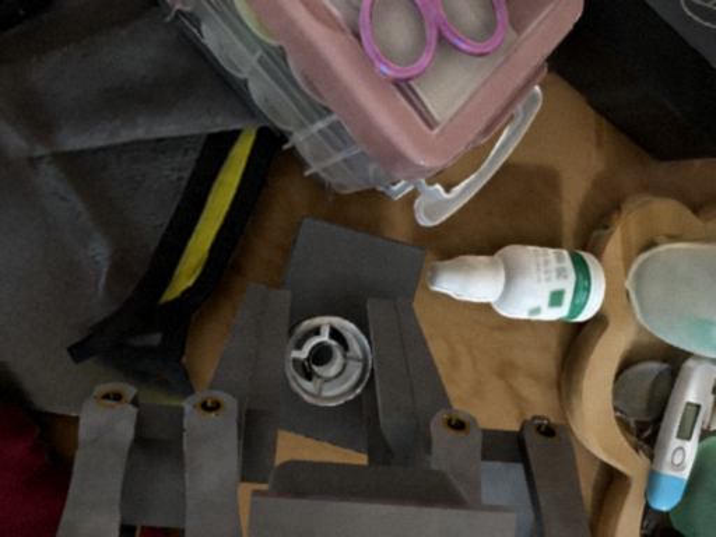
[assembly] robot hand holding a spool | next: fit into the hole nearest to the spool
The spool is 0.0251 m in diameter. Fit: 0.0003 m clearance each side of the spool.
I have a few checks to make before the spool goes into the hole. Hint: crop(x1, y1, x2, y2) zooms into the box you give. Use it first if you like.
crop(220, 240, 430, 450)
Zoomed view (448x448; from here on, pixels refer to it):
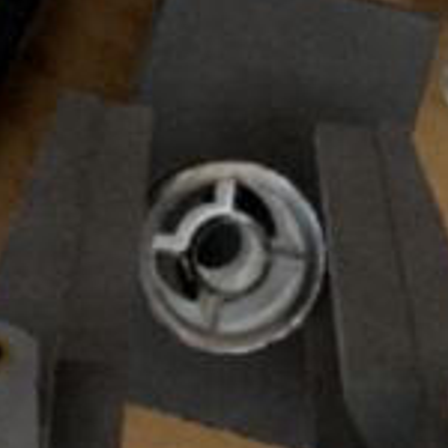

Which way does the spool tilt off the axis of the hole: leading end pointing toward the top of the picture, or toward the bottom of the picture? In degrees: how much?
2° down

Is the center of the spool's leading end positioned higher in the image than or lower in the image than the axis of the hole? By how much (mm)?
5 mm higher

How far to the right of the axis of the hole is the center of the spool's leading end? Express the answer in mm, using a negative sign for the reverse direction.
-4

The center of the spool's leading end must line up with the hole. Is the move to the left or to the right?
right

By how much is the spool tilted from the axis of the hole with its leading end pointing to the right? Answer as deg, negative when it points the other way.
-10

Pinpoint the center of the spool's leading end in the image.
(213, 240)

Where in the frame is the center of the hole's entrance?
(247, 265)

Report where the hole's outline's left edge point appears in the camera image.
(165, 265)

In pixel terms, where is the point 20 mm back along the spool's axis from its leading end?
(222, 249)

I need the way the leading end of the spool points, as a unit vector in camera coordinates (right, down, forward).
[-0.12, 0.06, 0.99]

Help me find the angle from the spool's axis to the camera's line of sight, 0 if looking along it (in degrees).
5

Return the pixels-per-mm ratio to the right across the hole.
6.4

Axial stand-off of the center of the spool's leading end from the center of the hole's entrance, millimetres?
Can't tell exactly from nearly end-on: about 3 to 27 mm. A look from the side would help.

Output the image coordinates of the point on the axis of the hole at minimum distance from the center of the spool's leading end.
(241, 273)

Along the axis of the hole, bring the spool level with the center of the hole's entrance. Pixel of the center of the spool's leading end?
(220, 233)

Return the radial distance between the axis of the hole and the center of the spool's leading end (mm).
7
